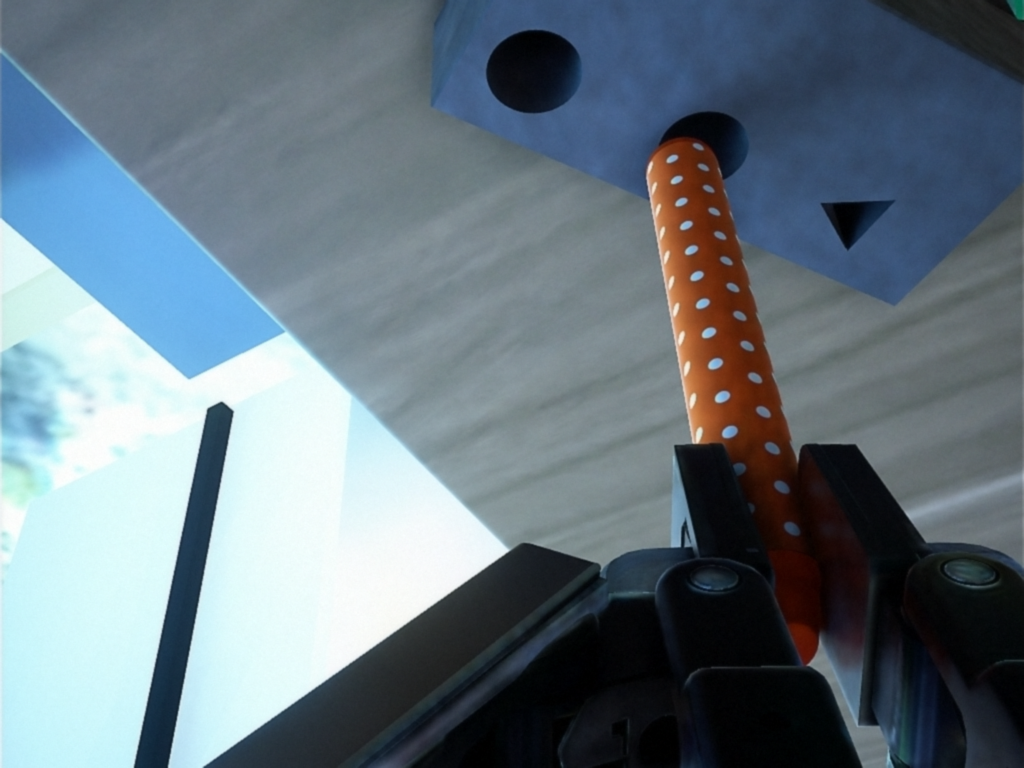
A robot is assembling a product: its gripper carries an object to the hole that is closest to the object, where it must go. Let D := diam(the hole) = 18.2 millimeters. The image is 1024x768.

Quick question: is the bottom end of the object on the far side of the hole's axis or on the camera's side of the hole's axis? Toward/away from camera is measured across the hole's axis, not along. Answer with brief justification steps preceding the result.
Leading end at [681, 167], hole at [703, 149]
Gap along the axis ≈ 6.4 mm
Pushed straight in, it lands at [677, 147]
Its miss has a component of 7.6 px towards the camera
Scale that way ≈ 4.02 px/mm
Offset = 7.6 / 4.02 = 1.9 mm
Final answer: camera's side
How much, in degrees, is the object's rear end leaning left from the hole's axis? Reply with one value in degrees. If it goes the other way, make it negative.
-1
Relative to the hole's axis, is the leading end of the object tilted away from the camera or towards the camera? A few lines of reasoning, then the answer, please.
If it were straight, the object would be seen about 38° from end-on
It's seen about 32° from end-on
Its rear end leans 38 - 32 = 6° towards the camera, so its leading end points away from the camera
Final answer: away
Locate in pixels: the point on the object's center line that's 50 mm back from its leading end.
[715, 322]
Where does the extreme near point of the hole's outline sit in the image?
[696, 112]
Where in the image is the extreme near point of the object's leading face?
[674, 136]
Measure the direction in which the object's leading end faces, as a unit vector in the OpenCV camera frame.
[-0.01, -0.65, 0.76]
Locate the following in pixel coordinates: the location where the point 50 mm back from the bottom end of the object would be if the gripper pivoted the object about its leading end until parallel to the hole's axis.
[714, 347]
